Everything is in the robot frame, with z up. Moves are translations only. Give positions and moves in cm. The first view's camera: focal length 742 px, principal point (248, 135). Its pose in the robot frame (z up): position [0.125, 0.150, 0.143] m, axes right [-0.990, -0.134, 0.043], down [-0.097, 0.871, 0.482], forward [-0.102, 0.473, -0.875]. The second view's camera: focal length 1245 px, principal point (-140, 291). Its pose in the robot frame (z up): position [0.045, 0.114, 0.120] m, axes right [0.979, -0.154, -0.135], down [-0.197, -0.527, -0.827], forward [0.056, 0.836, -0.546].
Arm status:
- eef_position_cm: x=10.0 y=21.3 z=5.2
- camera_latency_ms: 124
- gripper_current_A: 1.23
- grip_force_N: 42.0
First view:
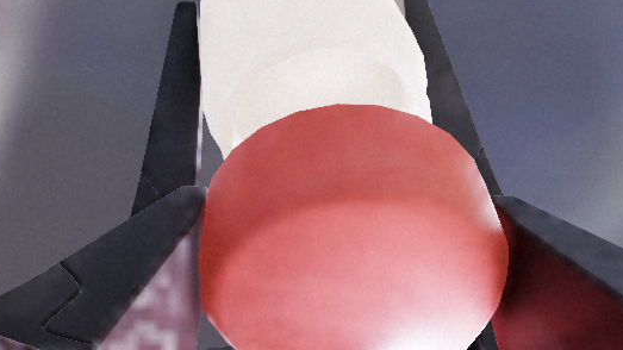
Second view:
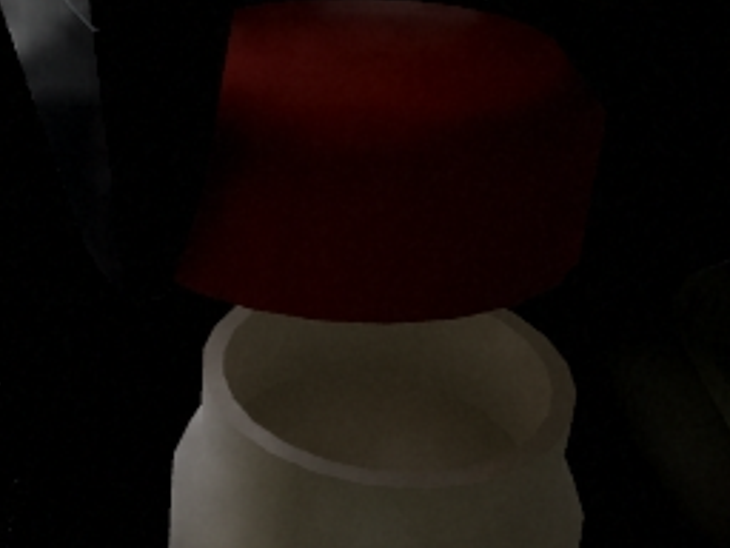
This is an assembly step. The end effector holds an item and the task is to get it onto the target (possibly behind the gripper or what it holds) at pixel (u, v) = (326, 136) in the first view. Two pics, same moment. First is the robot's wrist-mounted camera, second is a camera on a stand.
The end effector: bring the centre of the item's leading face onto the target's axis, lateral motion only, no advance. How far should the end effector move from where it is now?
x=0.2 y=-0.7 z=0.0
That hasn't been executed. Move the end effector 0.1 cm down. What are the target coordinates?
x=10.0 y=21.3 z=5.1
